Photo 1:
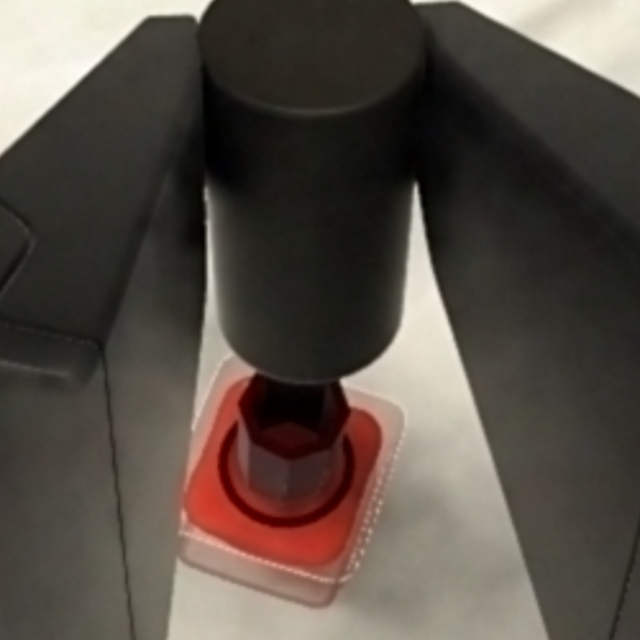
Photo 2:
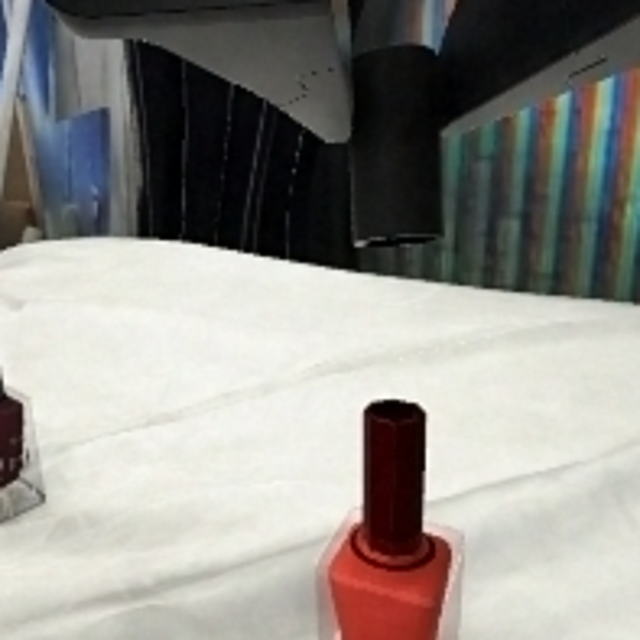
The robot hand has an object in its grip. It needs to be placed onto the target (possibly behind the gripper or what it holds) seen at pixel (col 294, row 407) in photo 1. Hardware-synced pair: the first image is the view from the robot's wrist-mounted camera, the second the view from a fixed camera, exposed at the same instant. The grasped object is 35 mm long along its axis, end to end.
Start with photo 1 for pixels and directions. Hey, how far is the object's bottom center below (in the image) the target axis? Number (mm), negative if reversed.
-0.6
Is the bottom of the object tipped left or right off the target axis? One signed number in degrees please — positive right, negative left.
1
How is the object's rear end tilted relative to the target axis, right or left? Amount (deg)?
Left, 1°
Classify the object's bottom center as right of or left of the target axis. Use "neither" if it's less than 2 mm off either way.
neither
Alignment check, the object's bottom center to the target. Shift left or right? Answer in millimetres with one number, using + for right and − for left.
-0.2
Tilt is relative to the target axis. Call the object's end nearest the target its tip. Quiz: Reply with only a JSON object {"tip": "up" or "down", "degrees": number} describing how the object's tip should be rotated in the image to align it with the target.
{"tip": "up", "degrees": 17}
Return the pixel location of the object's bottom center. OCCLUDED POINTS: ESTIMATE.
[309, 307]
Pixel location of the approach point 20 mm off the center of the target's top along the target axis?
[301, 359]
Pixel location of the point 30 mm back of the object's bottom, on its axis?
[310, 75]
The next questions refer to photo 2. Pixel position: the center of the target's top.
[394, 411]
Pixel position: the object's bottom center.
[398, 241]
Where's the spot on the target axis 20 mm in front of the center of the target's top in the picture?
[396, 318]
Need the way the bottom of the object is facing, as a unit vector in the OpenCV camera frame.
[0.04, 1.00, 0.00]
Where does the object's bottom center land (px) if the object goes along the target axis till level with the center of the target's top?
[395, 410]
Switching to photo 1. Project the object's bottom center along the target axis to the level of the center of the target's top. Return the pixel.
[296, 402]
